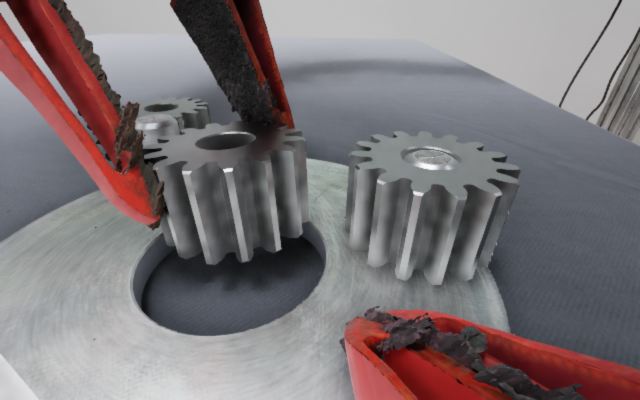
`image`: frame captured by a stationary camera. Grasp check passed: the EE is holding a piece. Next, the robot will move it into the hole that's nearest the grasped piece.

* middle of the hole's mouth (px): (235, 253)
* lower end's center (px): (240, 220)
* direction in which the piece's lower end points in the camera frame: [0.04, 0.88, 0.48]
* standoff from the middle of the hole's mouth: 2.8 mm
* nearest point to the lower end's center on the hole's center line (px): (233, 245)
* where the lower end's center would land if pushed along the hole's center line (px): (241, 227)

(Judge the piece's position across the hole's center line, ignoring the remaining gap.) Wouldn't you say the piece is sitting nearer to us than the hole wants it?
No

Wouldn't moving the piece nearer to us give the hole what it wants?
Yes

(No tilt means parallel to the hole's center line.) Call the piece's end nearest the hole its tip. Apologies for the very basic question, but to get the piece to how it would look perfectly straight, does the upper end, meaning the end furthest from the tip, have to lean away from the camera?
No

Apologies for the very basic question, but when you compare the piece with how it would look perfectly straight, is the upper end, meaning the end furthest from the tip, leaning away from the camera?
Yes
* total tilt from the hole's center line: 4°
